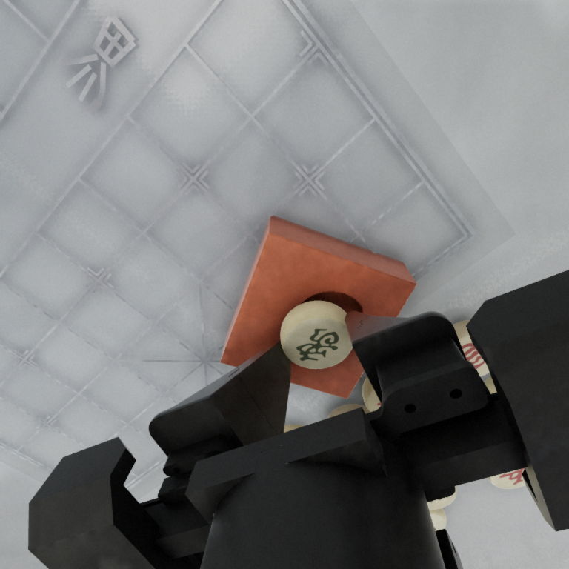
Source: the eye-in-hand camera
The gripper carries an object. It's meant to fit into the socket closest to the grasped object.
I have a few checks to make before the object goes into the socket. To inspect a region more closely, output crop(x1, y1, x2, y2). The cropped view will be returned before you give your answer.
crop(240, 220, 420, 400)
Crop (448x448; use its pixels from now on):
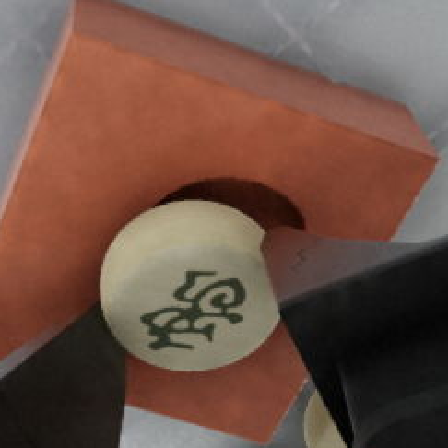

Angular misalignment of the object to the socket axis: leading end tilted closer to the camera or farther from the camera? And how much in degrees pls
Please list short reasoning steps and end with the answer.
If it were straight, the object would be seen about 35° from end-on
It's seen about 41° from end-on
Its tail end leans 41 - 35 = 6° farther from the camera, so its leading end points closer to the camera
Answer: 6° closer

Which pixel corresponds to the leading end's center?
(188, 265)

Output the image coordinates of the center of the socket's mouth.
(221, 255)

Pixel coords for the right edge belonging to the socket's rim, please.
(311, 243)

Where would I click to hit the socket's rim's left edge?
(132, 268)

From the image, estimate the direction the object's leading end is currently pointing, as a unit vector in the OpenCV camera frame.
[-0.02, -0.56, 0.83]

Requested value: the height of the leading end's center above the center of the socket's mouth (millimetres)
2.0

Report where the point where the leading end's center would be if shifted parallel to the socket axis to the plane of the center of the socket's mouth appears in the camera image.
(188, 260)

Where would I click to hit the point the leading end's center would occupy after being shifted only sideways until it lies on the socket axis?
(222, 261)
